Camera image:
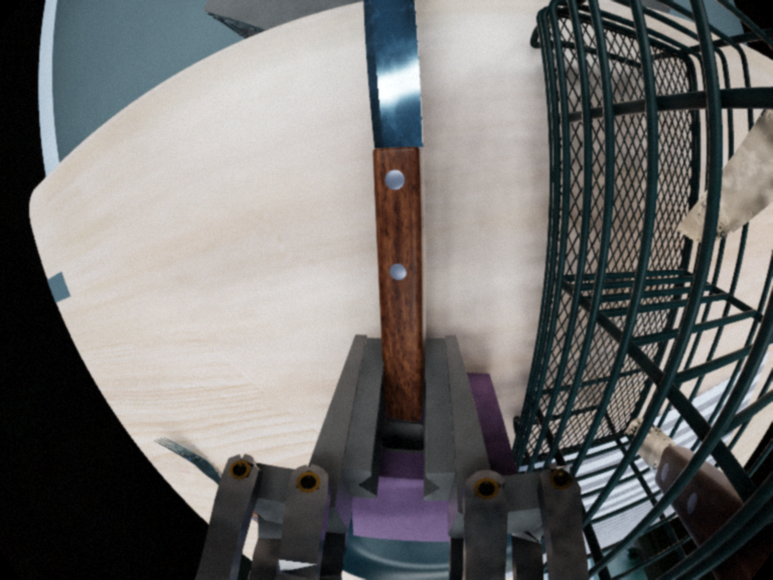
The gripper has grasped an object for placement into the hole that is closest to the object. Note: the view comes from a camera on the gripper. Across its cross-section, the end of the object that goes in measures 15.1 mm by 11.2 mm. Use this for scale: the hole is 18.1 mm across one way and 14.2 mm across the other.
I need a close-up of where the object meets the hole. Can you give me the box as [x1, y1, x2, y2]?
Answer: [290, 300, 520, 530]
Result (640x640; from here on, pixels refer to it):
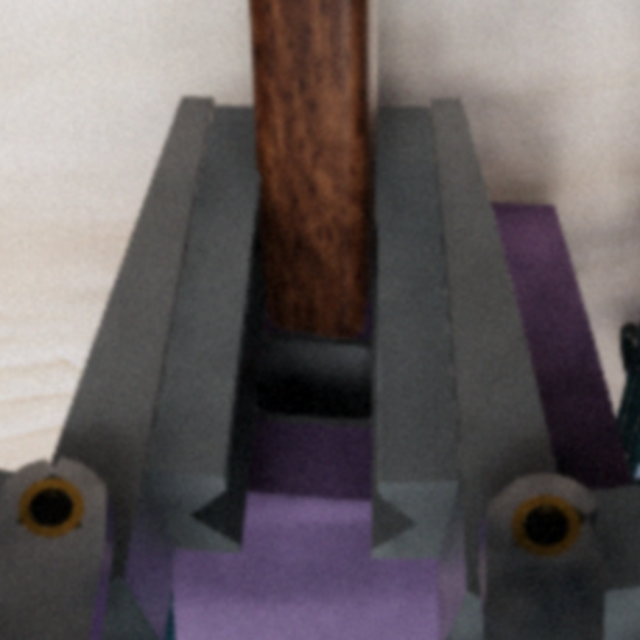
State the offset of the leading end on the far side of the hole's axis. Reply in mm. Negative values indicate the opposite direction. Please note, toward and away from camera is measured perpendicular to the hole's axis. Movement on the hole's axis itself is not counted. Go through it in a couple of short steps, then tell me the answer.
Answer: Leading end at (319, 320), hole at (318, 378)
Gap along the axis ≈ 1.1 mm
Pushed straight in, it lands at (318, 325)
Its miss has a component of 52.7 px away from the camera
Scale that way ≈ 4.92 px/mm
Offset = 52.7 / 4.92 = 10.7 mm
=> 10.7
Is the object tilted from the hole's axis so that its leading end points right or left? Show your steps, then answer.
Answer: Leading end at (319, 320)
30 mm back along its center line: (317, 151)
If it were straight, that would be at (338, 152)
The difference has a component of 21.3 px left
At about 7.78 px/mm, that's 21.3 / 7.78 = 2.7 mm
Its rear end leans asin(2.7 / 30) = 5° that way, so its leading end points right
=> right
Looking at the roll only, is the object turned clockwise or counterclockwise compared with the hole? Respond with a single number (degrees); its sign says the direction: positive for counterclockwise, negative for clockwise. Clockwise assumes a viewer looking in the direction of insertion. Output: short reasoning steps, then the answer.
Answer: Across its leading end, its midline runs from (274, 313) to (365, 326)
Matched to the hole, that would run from (272, 319) to (366, 320)
So it's rolled about 11° clockwise
=> -11
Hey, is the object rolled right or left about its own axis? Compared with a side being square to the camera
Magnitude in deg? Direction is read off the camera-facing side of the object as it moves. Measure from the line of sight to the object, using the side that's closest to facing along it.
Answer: 14 degrees left
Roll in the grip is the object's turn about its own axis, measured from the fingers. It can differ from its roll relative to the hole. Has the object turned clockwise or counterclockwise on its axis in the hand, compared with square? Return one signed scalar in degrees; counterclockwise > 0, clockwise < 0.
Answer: -11
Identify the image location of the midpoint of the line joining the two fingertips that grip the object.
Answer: (321, 172)
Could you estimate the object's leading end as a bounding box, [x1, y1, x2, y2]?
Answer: [270, 296, 367, 345]
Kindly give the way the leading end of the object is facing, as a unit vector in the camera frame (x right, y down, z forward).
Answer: [0.04, 0.93, 0.37]
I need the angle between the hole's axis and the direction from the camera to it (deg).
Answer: 42
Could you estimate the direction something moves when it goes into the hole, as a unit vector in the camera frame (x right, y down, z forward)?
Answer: [-0.05, 0.93, 0.37]
